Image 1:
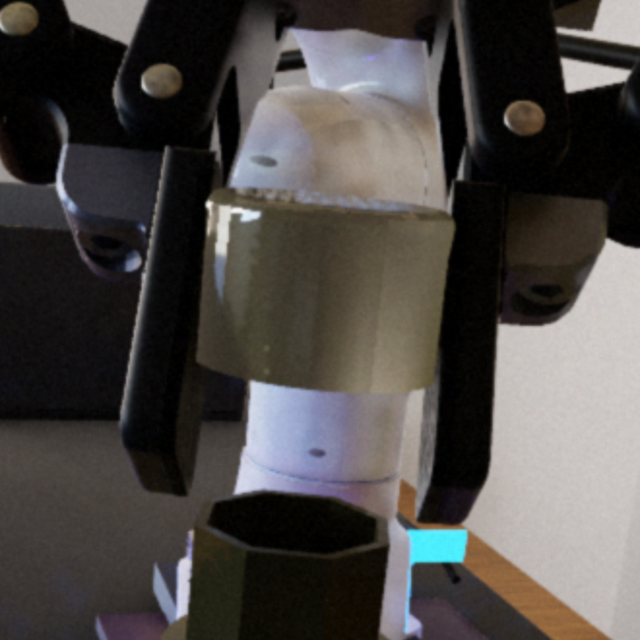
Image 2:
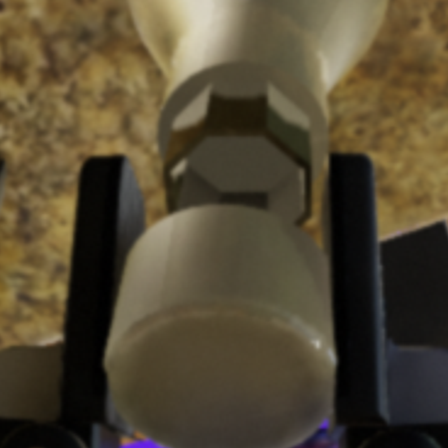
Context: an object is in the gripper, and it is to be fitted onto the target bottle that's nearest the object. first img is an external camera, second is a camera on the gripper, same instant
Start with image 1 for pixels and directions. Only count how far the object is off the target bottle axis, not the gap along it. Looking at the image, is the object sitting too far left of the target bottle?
No
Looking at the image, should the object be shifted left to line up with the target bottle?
Yes
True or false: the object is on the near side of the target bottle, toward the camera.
False
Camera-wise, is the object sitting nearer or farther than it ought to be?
farther
